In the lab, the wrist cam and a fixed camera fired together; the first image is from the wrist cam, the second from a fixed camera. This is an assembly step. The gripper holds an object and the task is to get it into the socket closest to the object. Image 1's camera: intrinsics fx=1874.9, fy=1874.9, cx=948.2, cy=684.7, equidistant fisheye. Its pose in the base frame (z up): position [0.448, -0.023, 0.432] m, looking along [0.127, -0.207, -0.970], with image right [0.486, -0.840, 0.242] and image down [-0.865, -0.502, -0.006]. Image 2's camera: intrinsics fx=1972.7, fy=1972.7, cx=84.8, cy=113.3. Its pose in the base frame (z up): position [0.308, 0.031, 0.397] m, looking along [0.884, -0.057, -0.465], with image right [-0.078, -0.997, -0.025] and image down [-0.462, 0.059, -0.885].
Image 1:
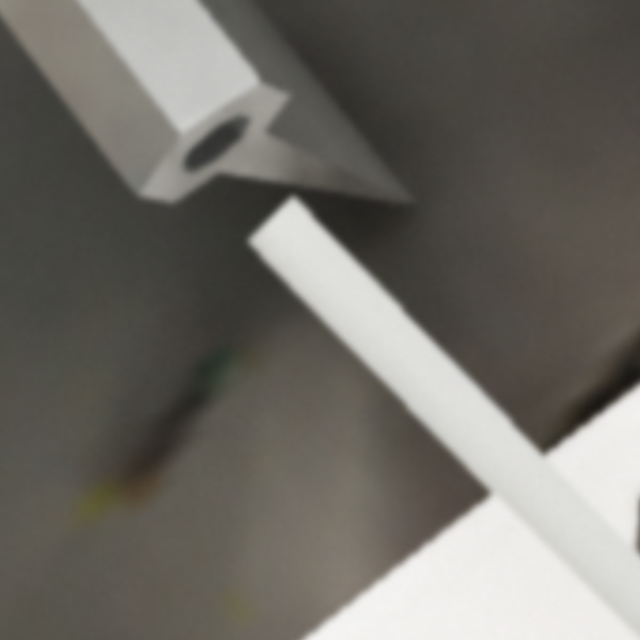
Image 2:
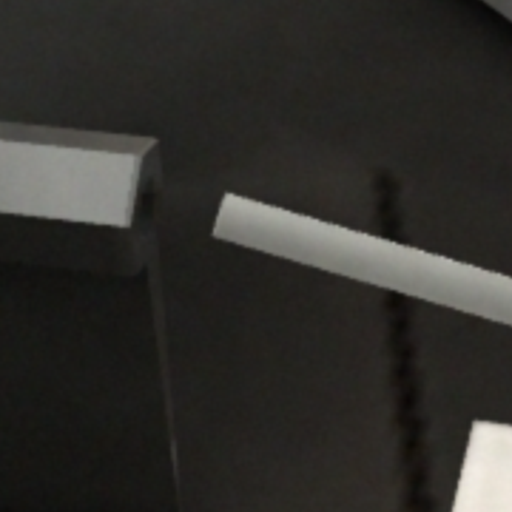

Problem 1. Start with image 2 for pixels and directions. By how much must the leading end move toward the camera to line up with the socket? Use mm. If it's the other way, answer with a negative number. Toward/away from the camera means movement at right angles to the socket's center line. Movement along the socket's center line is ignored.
-0.3

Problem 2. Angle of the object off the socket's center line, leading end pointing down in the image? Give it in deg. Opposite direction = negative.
-10

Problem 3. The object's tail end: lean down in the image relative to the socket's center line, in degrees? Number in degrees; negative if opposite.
10

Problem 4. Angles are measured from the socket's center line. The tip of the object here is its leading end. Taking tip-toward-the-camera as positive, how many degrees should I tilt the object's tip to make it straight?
-14 degrees
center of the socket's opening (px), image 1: (215, 144)
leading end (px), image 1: (270, 218)
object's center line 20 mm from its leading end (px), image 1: (460, 415)
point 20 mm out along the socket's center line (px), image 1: (382, 354)
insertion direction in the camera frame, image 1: [-0.62, -0.77, -0.15]
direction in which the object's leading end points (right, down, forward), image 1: [-0.62, -0.66, -0.43]
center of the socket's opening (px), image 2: (147, 207)
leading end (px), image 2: (219, 214)
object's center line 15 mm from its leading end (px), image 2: (370, 259)
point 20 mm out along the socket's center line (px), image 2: (354, 231)
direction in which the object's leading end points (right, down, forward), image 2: [-0.96, -0.29, 0.01]
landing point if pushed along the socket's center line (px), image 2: (146, 206)
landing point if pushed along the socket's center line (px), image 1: (212, 145)

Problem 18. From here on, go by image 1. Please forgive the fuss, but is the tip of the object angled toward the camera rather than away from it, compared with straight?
Yes

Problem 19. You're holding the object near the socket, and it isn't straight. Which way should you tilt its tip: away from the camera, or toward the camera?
away
